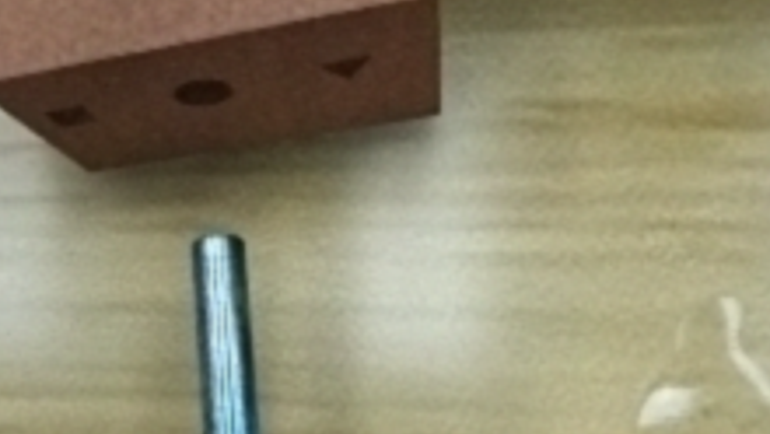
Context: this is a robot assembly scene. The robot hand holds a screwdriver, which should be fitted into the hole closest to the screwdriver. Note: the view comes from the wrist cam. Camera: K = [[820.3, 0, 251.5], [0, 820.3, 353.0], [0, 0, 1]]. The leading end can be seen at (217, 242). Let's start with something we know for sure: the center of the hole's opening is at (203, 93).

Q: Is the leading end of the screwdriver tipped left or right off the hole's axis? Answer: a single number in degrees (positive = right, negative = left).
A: 0

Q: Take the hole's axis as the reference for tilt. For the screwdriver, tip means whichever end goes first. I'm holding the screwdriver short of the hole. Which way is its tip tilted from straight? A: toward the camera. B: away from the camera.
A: B

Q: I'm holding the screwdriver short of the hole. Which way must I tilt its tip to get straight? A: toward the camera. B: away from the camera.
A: A

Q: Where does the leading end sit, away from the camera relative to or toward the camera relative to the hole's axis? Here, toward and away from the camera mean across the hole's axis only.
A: Away

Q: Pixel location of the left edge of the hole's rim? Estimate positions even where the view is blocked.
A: (173, 95)

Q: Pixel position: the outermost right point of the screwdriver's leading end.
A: (244, 240)

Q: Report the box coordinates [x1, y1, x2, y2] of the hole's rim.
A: [173, 79, 233, 105]

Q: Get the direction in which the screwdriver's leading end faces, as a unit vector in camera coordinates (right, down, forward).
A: [-0.08, -0.98, 0.19]

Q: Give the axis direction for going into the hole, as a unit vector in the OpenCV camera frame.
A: [-0.08, -0.99, 0.11]

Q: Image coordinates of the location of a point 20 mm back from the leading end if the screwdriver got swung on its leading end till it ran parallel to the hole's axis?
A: (226, 347)

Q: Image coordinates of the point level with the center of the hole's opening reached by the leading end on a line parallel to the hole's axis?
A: (206, 99)

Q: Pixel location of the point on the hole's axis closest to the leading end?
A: (215, 238)
